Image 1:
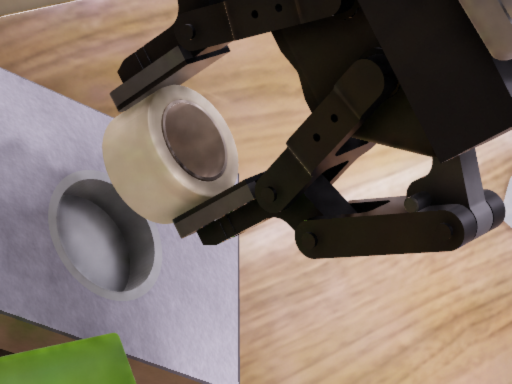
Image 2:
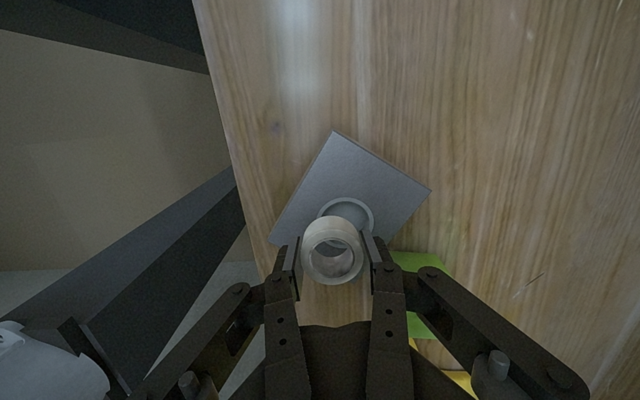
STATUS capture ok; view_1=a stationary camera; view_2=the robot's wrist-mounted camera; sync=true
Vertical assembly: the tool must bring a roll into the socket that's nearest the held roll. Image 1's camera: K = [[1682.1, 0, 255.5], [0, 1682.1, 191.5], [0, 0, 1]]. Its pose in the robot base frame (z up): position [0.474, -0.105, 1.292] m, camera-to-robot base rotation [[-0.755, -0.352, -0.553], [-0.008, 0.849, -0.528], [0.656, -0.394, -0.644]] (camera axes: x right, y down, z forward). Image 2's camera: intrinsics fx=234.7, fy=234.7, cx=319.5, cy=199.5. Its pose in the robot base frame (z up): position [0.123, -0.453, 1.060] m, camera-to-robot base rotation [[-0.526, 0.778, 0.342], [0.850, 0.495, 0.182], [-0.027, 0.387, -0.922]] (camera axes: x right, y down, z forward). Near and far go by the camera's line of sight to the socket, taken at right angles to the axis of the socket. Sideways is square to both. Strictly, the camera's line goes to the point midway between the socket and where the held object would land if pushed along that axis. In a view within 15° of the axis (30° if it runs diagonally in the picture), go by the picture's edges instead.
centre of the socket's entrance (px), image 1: (106, 234)
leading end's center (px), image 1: (147, 169)
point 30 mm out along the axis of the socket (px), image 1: (161, 199)
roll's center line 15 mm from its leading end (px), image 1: (178, 150)
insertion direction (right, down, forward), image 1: [-0.66, 0.39, 0.64]
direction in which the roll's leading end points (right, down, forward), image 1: [-0.71, 0.40, 0.58]
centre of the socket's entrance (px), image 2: (344, 224)
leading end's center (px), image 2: (330, 241)
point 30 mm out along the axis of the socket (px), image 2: (347, 244)
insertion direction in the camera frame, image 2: [0.03, -0.39, 0.92]
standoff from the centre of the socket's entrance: 28.0 mm
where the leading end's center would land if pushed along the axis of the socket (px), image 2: (330, 222)
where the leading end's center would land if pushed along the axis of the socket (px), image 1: (96, 202)

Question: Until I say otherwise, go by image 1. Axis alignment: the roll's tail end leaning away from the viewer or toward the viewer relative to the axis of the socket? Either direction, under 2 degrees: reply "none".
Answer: away

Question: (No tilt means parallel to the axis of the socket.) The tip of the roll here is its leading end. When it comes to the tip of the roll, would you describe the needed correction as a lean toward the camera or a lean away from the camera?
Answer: Away

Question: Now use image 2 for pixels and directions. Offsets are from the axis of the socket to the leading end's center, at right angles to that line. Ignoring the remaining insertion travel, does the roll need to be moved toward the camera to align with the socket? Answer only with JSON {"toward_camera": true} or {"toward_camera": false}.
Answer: {"toward_camera": false}

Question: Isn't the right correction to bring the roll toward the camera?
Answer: No

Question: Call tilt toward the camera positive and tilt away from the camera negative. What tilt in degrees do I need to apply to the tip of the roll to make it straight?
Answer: +4°

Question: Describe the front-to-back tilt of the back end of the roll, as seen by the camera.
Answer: Leaning toward the camera

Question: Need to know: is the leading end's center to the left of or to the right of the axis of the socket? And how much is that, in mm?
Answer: left, 11.6 mm

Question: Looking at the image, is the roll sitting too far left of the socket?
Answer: Yes
